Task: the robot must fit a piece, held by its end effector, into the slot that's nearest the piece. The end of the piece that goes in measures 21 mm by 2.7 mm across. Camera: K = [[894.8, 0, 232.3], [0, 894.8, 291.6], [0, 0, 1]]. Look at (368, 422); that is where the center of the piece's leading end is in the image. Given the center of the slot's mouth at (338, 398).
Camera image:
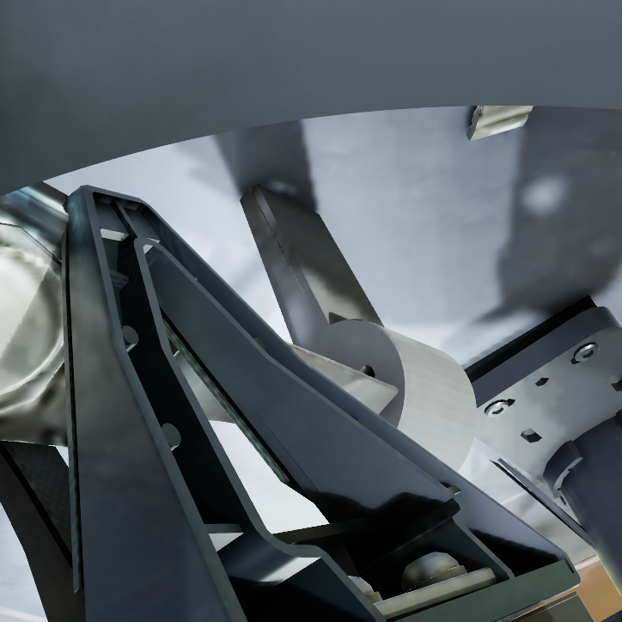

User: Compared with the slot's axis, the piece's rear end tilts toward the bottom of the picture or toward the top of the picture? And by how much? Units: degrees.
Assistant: Up, 1 deg
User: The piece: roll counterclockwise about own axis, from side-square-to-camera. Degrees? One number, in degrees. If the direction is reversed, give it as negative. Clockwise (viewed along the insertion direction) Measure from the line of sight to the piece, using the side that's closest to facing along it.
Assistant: -29
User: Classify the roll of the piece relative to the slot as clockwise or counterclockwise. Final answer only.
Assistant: Counterclockwise
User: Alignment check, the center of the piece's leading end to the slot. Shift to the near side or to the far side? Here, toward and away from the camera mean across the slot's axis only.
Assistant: Far side
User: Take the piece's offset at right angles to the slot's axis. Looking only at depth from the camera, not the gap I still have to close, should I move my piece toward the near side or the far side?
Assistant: Toward the far side.
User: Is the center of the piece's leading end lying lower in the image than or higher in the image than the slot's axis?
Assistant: Lower
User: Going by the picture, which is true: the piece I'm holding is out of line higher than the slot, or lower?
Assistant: lower
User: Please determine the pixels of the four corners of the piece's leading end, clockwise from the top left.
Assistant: (394, 385), (399, 391), (342, 459), (337, 452)
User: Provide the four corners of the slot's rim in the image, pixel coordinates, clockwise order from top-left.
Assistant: (303, 419), (369, 361), (376, 376), (309, 434)
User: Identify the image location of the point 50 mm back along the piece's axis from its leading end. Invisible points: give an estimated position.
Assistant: (196, 366)
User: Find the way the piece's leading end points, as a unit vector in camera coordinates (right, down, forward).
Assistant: [0.73, 0.30, 0.62]
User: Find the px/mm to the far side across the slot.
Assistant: 3.2
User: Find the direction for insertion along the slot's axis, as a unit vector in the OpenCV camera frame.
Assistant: [0.73, 0.28, 0.62]
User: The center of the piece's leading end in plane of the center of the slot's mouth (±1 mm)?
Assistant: Yes
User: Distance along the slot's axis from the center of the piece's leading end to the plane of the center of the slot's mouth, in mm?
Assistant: 1 mm
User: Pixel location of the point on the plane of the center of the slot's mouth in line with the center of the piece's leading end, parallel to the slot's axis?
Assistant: (370, 423)
